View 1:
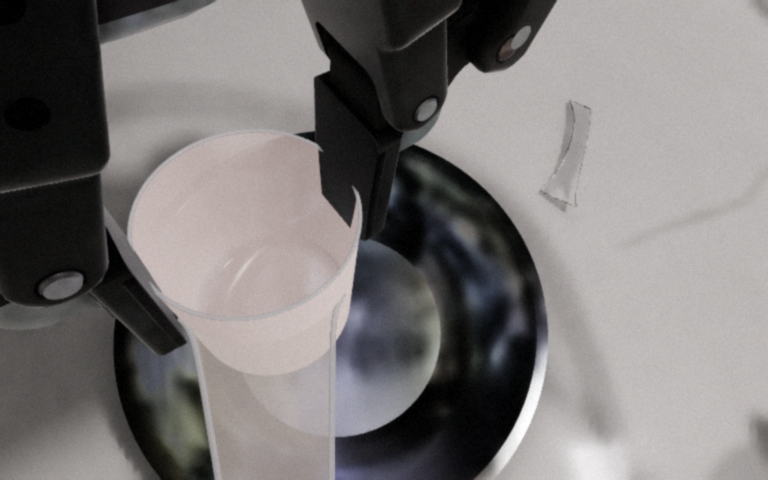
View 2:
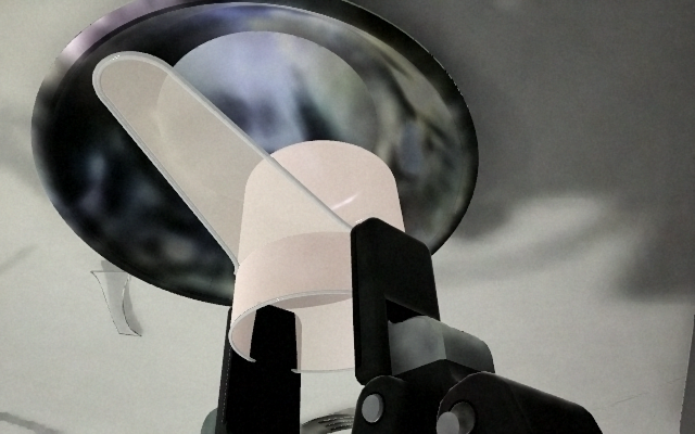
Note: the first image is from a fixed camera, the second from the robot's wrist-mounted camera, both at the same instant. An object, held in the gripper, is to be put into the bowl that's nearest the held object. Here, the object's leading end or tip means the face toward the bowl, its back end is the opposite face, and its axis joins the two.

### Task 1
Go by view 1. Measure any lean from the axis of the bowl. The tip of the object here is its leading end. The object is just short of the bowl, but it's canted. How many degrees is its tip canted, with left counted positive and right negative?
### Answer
+2°
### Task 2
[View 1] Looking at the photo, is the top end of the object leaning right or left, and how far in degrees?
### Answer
Right, 2°
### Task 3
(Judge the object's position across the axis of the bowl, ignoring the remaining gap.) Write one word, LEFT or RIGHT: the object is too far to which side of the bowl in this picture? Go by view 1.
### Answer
LEFT
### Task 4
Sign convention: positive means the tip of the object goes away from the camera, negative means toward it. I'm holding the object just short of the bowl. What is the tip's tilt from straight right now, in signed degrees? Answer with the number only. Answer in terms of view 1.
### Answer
-6
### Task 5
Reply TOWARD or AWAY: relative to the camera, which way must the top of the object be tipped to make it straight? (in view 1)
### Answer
TOWARD
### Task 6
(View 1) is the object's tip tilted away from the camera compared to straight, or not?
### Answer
no
